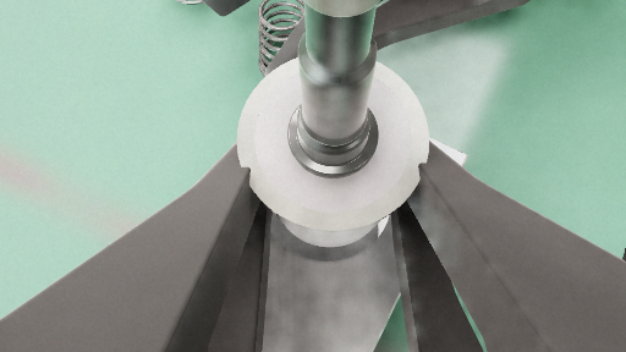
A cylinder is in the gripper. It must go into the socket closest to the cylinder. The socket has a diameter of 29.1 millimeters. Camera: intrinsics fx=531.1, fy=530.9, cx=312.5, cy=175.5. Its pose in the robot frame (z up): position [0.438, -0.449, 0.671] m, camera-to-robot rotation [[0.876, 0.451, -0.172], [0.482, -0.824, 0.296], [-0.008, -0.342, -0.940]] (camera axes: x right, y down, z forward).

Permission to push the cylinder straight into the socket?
No. Tilt the cylinder's back end 2° away from the camera, pivoting on its leading end. Then slide it straight in.

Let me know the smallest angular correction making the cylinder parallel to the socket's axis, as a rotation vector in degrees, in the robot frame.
[-2, -1, 0]

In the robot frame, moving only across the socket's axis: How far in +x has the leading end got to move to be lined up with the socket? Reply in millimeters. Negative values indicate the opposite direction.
-0.6

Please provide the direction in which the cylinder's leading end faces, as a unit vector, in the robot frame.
[-0.02, 0.04, -1.00]

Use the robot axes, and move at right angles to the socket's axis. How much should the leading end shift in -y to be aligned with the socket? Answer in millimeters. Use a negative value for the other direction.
0.4
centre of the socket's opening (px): (326, 196)
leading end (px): (329, 191)
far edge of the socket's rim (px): (329, 137)
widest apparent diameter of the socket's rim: 131 px
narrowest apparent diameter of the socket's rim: 124 px
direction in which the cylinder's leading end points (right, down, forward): [0.01, 0.30, 0.95]
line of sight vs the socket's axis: 18°
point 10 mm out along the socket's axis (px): (326, 181)
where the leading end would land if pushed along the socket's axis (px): (329, 196)
